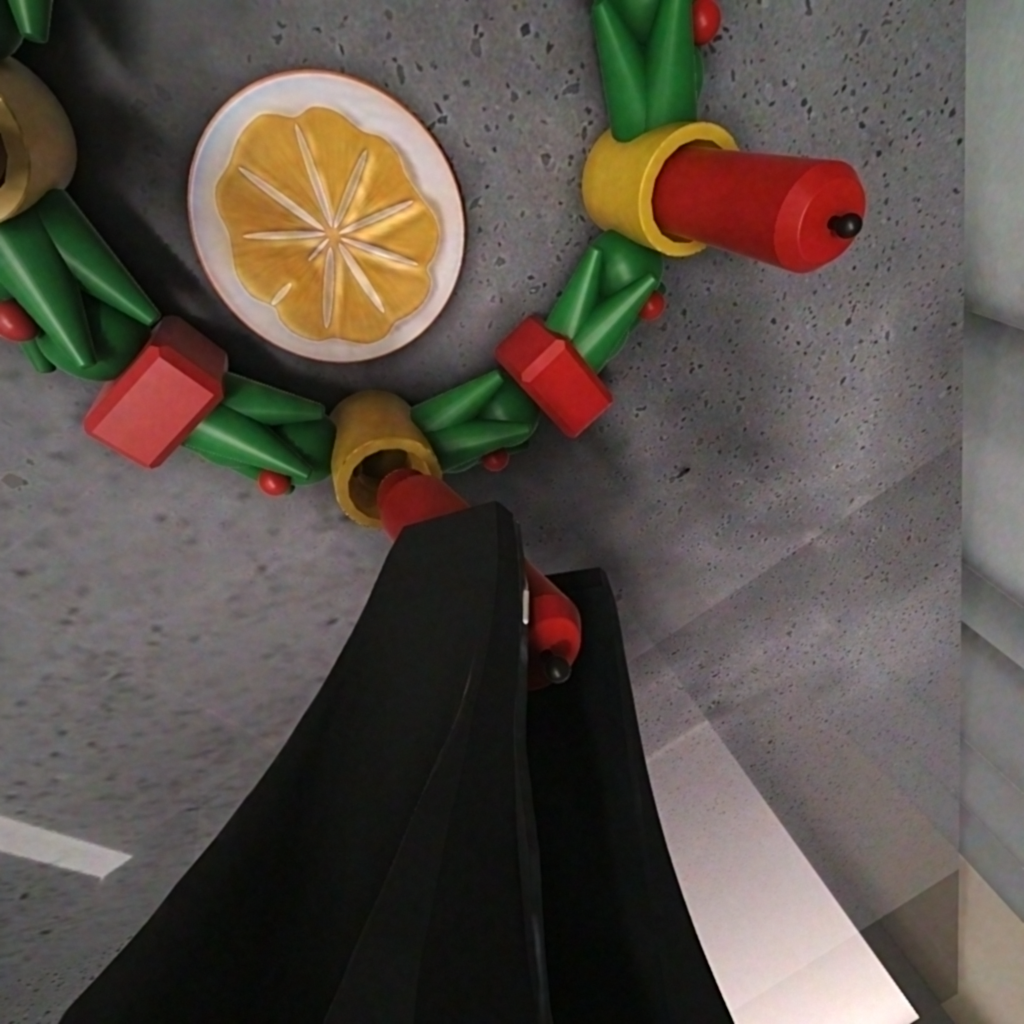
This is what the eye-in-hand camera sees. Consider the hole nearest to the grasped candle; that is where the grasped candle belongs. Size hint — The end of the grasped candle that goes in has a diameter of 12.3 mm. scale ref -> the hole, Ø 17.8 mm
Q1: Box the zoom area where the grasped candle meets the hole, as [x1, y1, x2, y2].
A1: [260, 400, 450, 590]
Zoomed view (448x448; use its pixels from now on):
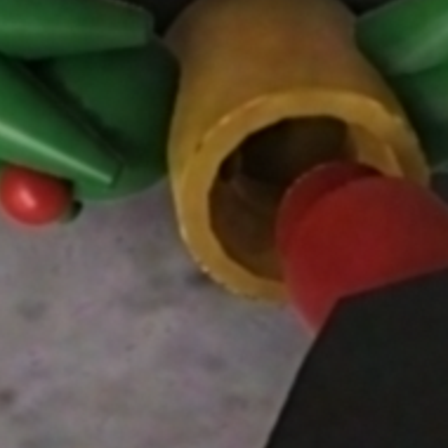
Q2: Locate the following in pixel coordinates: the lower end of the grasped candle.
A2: (334, 216)
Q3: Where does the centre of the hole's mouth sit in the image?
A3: (308, 202)
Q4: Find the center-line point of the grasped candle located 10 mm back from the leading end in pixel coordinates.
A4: (372, 259)
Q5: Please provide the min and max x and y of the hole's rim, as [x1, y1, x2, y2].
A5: [208, 115, 403, 283]
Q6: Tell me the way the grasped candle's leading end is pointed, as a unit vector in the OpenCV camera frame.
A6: [-0.47, -0.40, 0.78]
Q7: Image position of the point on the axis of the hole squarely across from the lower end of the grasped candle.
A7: (315, 223)
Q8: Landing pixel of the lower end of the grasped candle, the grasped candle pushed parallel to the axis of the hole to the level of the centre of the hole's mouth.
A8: (327, 196)
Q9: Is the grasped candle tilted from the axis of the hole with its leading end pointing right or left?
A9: left
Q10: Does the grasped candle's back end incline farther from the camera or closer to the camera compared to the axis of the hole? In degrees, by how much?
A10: closer, 4.9°
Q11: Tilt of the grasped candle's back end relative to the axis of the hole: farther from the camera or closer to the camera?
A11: closer
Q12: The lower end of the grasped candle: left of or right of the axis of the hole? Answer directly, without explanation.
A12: right
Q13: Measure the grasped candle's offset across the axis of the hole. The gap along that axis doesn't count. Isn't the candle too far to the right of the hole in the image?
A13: Yes
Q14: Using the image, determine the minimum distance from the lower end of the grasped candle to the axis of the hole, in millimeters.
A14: 2 mm
